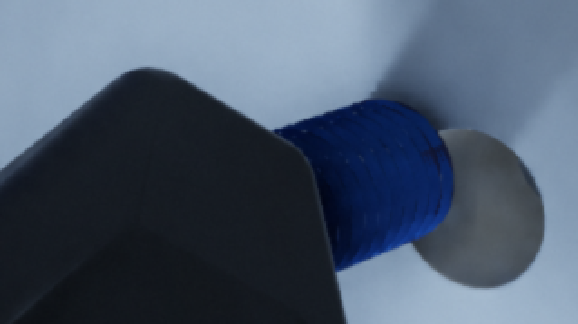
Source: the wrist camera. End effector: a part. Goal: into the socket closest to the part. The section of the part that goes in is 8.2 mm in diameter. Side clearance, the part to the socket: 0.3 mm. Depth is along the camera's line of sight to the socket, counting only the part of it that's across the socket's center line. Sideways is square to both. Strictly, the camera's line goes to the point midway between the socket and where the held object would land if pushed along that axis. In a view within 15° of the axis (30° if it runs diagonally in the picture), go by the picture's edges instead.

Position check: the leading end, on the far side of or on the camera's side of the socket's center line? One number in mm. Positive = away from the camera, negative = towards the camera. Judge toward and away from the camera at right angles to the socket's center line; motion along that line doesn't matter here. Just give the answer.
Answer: 2.1
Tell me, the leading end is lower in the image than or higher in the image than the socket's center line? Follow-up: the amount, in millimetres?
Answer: Higher, 3.9 mm
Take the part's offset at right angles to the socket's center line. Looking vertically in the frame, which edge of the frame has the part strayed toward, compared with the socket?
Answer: The top edge
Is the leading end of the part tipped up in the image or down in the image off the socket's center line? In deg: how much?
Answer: Down, 3°
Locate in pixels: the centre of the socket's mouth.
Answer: (469,209)
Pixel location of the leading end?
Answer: (391,169)
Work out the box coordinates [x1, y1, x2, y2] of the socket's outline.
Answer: [398, 130, 541, 287]
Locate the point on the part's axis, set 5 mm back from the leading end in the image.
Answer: (343,187)
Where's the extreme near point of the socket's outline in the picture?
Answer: (531,178)
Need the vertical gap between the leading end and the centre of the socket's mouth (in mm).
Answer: 1.9 mm
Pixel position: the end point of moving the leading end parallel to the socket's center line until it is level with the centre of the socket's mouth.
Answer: (408,161)
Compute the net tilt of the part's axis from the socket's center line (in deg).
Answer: 3°
